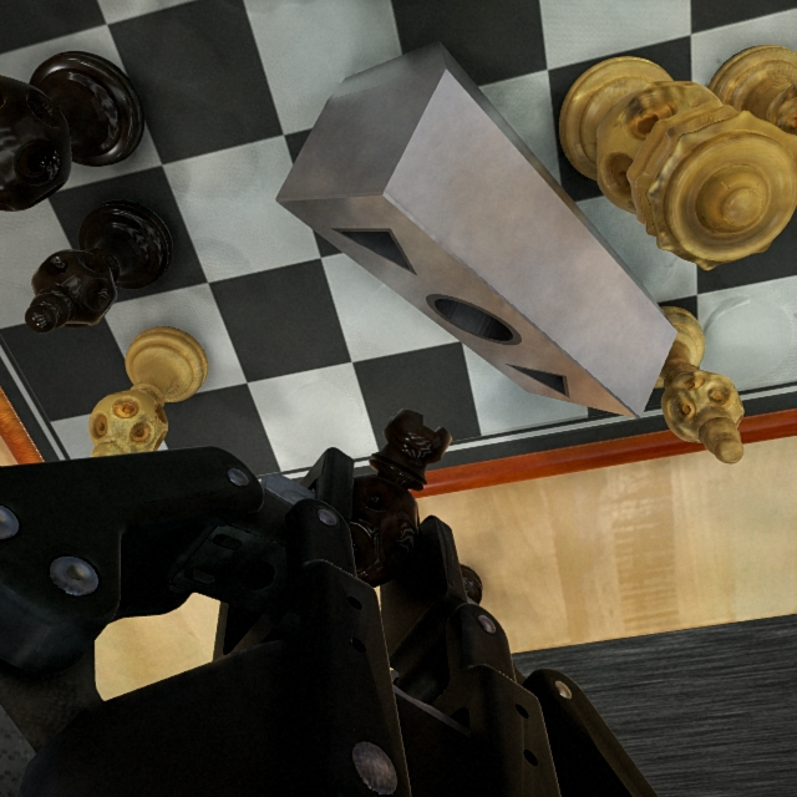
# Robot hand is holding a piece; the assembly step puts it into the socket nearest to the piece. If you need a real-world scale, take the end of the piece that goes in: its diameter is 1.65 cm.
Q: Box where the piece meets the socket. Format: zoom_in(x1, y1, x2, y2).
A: zoom_in(230, 260, 670, 700)
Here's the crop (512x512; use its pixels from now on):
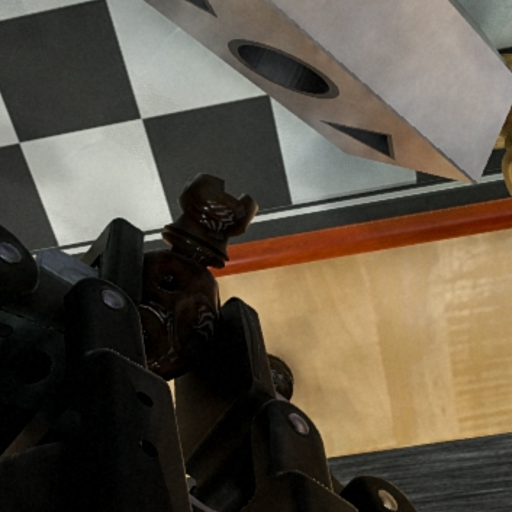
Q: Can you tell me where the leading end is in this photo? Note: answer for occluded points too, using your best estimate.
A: [225, 189]
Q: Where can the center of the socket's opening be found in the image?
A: [282, 70]
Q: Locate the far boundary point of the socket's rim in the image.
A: [277, 81]
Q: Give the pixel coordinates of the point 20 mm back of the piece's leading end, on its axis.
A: [183, 271]
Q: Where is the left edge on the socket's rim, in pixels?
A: [237, 48]
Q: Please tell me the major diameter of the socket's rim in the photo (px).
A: 100
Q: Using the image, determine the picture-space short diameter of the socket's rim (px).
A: 27
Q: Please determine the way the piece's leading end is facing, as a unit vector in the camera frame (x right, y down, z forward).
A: [0.45, -0.85, 0.28]
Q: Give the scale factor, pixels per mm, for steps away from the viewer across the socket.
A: 1.2
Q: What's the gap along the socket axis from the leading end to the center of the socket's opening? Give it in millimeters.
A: 29 mm
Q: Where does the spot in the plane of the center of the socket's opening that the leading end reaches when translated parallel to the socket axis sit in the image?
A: [281, 70]
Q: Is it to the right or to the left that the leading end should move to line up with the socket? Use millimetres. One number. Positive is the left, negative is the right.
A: 0
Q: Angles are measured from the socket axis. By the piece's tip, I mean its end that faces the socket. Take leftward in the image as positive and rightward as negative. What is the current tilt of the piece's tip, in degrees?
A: -2°
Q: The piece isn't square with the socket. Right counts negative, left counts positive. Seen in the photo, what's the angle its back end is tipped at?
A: 2°
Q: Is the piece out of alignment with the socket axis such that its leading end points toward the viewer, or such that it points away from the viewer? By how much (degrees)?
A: 9° away
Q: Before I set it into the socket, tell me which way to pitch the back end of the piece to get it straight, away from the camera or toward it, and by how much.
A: Away from the camera by 9°
